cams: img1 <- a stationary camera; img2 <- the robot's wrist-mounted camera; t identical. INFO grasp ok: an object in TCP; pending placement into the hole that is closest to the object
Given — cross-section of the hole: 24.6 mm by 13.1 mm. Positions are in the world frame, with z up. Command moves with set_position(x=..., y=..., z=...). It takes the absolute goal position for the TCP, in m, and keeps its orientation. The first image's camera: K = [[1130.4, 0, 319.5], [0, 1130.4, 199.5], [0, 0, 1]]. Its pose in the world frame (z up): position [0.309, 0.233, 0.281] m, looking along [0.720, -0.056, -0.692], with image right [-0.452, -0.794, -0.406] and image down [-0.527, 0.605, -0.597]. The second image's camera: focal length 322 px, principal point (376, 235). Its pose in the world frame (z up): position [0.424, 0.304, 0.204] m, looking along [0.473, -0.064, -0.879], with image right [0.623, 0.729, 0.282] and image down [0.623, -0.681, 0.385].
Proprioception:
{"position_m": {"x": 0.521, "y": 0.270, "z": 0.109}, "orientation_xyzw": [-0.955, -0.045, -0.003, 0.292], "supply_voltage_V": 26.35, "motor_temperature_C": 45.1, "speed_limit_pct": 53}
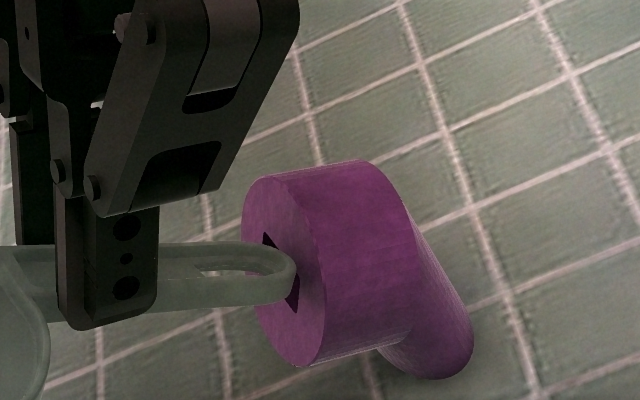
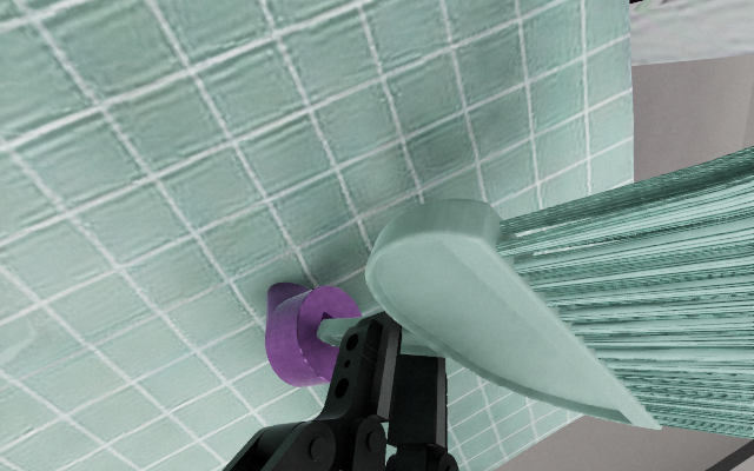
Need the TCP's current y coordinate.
0.270

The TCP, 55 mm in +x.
set_position(x=0.576, y=0.270, z=0.109)

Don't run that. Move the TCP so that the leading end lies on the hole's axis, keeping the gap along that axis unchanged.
set_position(x=0.528, y=0.273, z=0.104)
